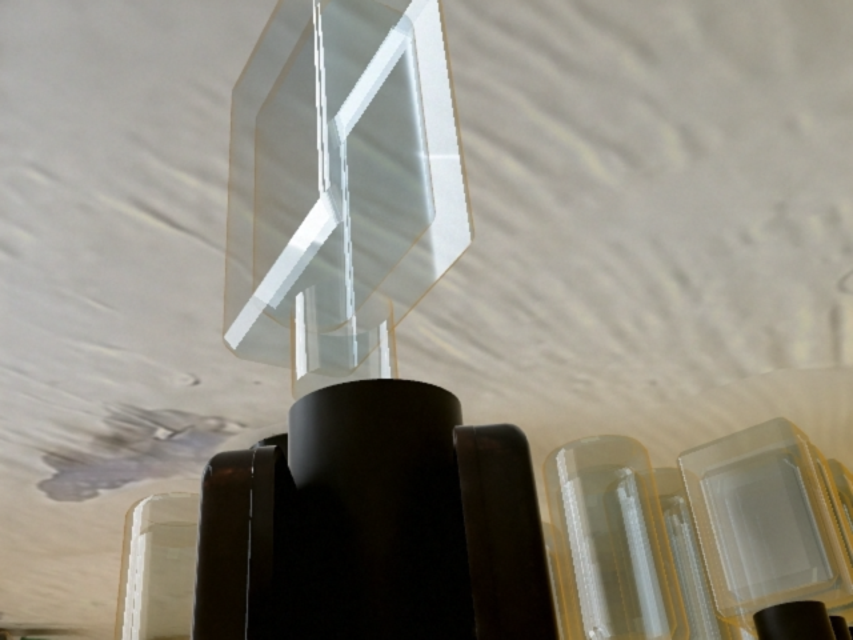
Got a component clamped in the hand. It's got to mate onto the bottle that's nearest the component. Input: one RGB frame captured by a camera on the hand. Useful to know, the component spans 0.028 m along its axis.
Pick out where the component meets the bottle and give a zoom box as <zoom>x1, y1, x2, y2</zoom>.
<zoom>90, 160, 570, 640</zoom>
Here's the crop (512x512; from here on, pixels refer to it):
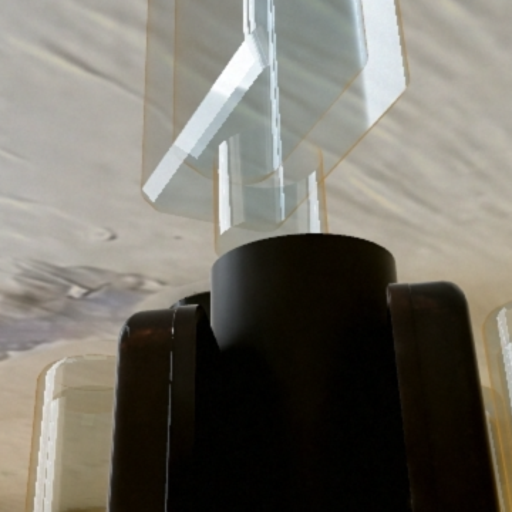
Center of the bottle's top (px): (272, 246)
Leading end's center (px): (303, 271)
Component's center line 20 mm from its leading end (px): (314, 468)
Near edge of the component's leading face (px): (302, 233)
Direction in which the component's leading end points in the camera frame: [-0.07, -0.88, 0.46]
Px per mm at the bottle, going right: 9.2

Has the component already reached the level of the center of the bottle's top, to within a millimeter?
No
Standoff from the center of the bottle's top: 5 mm
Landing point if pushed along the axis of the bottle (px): (300, 229)
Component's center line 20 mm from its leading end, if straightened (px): (315, 463)

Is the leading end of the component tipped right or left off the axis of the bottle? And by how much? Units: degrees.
0°

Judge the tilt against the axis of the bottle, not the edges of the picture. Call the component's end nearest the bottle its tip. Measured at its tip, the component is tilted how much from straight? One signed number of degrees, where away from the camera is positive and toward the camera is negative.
-5°

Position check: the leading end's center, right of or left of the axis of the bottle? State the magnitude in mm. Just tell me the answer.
Right, 3 mm

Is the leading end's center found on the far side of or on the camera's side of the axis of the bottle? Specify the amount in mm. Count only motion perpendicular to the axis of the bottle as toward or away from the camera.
Camera's side, 3 mm
